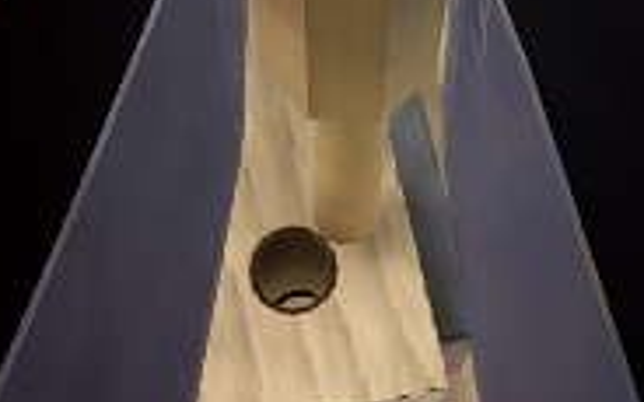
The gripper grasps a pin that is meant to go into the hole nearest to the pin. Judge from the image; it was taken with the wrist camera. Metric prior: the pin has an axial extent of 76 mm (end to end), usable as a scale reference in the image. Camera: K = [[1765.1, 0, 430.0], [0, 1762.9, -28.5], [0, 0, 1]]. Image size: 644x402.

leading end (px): [345, 216]
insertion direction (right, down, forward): [-0.05, 0.34, 0.94]
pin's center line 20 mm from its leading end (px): [346, 146]
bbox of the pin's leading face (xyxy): [311, 183, 379, 249]
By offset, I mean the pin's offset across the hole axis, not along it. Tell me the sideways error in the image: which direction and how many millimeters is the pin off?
Right, 4.4 mm
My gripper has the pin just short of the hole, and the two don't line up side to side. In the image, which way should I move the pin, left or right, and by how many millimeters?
Left, 4.4 mm
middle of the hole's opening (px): [293, 269]
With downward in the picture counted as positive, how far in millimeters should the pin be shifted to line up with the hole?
+4.6 mm
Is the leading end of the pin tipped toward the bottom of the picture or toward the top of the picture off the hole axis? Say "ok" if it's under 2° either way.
down
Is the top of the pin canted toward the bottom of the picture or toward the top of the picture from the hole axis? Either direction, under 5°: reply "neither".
neither
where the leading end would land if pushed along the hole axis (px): [345, 217]
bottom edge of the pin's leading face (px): [344, 249]
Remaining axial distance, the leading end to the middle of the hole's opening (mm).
Hard to tell from nearly end-on: probably 0 to 12 mm. A look from the side would settle it.
